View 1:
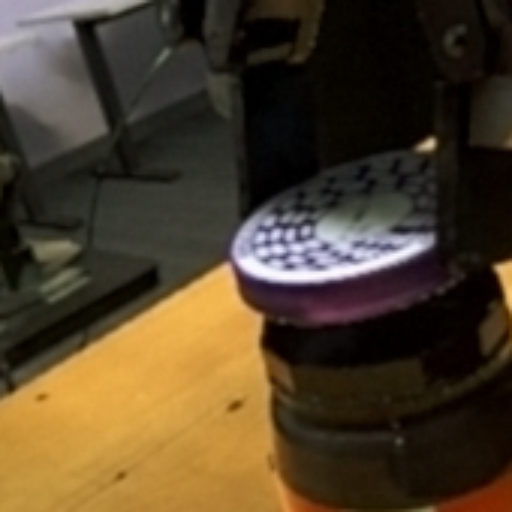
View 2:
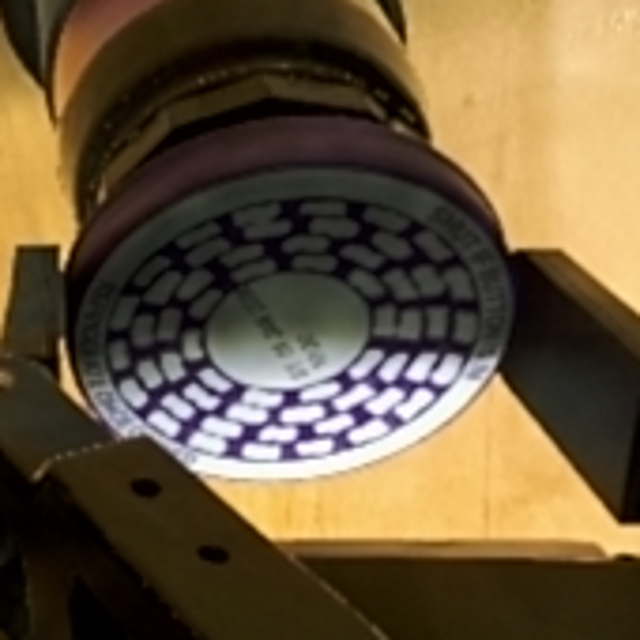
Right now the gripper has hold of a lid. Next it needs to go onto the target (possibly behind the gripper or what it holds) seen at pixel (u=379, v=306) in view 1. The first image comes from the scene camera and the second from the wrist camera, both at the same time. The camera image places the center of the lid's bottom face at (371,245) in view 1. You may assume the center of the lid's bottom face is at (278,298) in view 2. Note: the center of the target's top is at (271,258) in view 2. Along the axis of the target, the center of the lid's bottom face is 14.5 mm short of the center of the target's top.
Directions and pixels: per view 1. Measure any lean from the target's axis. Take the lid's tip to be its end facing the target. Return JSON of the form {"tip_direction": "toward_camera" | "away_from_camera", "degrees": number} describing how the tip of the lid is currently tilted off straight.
{"tip_direction": "away_from_camera", "degrees": 3}

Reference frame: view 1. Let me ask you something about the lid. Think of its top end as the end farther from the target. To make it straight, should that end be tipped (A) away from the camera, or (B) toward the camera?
A

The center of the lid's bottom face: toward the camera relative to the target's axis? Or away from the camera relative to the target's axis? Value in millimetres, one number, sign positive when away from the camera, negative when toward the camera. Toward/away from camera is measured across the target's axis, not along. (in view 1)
+3

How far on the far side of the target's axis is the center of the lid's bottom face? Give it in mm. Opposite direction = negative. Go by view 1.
+3

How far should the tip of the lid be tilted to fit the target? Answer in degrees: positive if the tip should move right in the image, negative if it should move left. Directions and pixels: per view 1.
-4°

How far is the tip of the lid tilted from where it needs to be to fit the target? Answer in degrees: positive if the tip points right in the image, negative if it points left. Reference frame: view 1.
+4°
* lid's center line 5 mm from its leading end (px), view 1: (366,226)
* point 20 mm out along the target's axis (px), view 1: (362,229)
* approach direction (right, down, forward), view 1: [0.24, 0.84, 0.48]
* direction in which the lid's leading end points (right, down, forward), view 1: [0.31, 0.79, 0.52]
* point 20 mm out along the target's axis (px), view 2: (294,336)
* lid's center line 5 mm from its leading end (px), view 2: (284,321)
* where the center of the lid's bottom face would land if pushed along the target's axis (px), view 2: (263,243)
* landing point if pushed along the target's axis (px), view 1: (383,300)

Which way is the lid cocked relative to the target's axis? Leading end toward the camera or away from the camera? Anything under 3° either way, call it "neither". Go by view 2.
toward

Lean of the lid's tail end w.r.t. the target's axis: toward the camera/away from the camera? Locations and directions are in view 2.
away

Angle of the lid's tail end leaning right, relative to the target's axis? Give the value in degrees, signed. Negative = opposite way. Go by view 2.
-1
